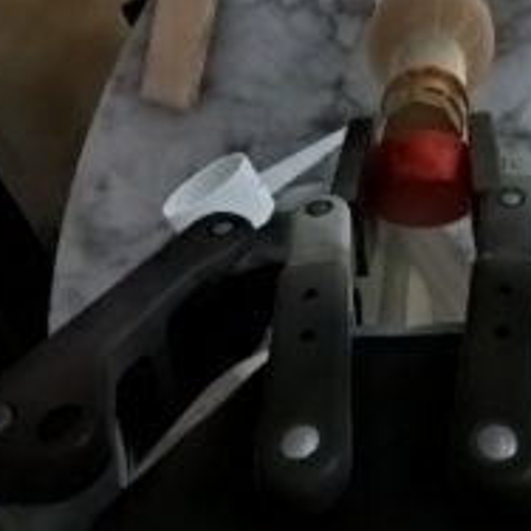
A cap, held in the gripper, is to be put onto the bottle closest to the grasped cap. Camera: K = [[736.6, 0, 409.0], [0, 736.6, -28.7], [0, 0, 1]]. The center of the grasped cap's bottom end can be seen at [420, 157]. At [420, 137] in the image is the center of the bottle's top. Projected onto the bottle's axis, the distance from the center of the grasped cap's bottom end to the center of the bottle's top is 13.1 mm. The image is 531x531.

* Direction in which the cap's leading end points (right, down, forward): [0.03, -0.69, 0.72]
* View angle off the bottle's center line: 26°
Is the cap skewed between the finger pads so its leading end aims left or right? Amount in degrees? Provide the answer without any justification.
Right, 2°
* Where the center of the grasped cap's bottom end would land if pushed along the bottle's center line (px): [422, 134]
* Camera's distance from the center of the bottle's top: 20.0 cm
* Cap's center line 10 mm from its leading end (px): [420, 194]
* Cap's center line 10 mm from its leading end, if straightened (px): [419, 177]
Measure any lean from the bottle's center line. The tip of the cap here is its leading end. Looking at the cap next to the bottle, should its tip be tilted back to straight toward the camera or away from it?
Its tip should be tilted back away from the camera.
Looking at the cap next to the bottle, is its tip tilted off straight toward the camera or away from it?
Its tip is tilted off toward the camera.
